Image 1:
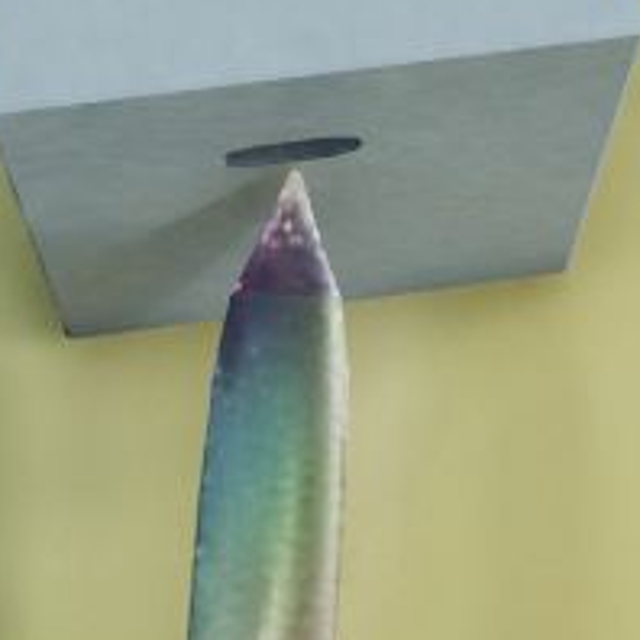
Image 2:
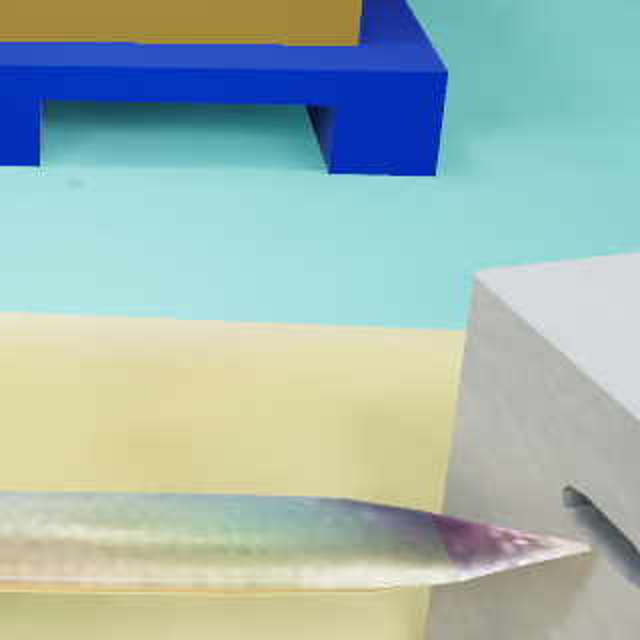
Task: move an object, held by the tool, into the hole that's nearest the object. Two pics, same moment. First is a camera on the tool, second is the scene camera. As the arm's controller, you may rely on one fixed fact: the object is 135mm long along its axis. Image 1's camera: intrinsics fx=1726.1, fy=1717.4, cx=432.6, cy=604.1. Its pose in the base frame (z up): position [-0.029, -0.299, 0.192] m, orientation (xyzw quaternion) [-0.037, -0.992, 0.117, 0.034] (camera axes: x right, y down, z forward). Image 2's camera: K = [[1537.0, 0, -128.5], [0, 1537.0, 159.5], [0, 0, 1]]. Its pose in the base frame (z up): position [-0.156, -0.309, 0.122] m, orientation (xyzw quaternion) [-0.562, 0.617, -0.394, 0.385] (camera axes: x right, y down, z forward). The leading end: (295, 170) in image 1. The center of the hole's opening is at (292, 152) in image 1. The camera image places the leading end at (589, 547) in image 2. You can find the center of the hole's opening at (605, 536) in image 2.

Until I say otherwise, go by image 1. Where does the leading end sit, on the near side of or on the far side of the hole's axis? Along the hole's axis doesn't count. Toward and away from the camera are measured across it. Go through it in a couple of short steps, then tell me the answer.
Image 1: leading end at (295, 170), hole at (292, 152)
Image 2: leading end at (589, 547), hole at (605, 536)
Let g be the gap along the axis, d the offset away from image 1's camera, and s the offset to the right in image 1
s ≈ 0.0 mm
In image 1 it looks 1.9 mm out along the axis: 0.88 g + 0.47 d = 1.9
In image 2 it looks 0.8 mm across the axis (down is positive): 0.8 d + 0.6 s = 0.8
Solving: g = 1.6 mm, d = 1.0 mm
Final answer: Far side

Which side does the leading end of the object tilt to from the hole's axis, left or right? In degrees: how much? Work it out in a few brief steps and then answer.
Leading end at (295, 170)
50 mm back along its center line: (262, 615)
If it were straight, that would be at (371, 610)
The difference has a component of 108.7 px left
At about 9.84 px/mm, that's 108.7 / 9.84 = 11.0 mm
Its back end leans asin(11.0 / 50) = 13° that way, so its leading end points right
Final answer: 13° right

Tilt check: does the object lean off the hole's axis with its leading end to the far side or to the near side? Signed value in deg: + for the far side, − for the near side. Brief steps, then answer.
If it were straight, the object would be seen about 62° from end-on
It's seen about 62° from end-on
Its back end leans 62 - 62 = 0°
Final answer: 0

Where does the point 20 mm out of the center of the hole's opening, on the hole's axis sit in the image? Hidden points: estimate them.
(321, 322)

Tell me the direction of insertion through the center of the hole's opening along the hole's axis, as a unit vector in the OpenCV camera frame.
[-0.17, -0.96, 0.22]

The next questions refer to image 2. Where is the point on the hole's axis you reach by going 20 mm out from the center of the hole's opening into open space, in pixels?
(423, 561)

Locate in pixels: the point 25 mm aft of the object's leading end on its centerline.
(342, 543)

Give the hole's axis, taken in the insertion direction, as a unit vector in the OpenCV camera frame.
[0.99, -0.09, 0.14]

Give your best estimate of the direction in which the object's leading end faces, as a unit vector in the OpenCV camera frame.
[1.00, 0.00, -0.06]

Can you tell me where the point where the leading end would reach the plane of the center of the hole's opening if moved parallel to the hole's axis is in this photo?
(604, 545)

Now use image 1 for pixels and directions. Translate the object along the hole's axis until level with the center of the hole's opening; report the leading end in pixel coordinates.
(293, 156)

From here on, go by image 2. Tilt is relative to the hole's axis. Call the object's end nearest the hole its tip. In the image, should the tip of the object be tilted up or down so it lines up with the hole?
up

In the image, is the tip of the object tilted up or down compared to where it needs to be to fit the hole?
down
